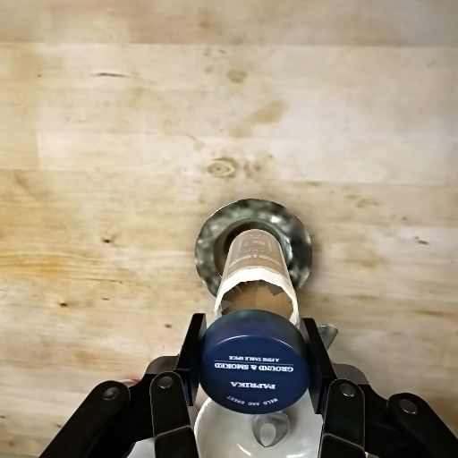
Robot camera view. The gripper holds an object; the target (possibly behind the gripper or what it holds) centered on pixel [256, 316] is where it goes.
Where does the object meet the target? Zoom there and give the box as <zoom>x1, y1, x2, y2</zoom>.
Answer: <zoom>180, 190, 390, 400</zoom>
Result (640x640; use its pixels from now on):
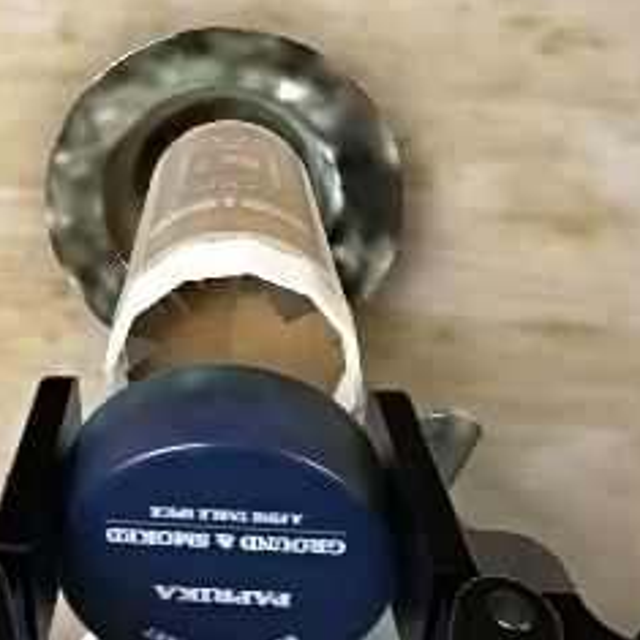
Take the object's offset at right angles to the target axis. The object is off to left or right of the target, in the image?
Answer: Left
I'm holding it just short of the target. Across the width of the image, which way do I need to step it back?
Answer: To the right.
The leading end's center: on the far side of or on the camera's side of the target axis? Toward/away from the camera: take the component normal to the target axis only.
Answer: far side
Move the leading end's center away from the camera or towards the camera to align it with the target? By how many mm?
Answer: towards, 10.7 mm
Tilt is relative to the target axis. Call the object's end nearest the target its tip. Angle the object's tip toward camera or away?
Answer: away
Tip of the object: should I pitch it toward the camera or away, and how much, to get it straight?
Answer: Away, 10.0°
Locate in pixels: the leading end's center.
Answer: [222, 490]
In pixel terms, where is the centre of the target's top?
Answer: [233, 385]
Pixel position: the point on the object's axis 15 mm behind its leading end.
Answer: [223, 570]
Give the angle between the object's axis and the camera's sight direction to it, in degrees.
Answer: 46.6°
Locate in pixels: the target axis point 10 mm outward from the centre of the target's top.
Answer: [234, 418]
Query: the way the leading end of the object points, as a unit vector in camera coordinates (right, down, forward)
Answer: [0.07, -0.40, 0.91]
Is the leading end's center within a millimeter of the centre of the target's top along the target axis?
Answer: no
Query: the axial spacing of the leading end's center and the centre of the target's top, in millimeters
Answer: 14.0 mm
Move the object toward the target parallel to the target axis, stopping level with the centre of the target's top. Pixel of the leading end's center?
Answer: [221, 439]
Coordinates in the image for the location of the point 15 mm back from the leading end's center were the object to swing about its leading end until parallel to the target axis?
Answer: [222, 556]
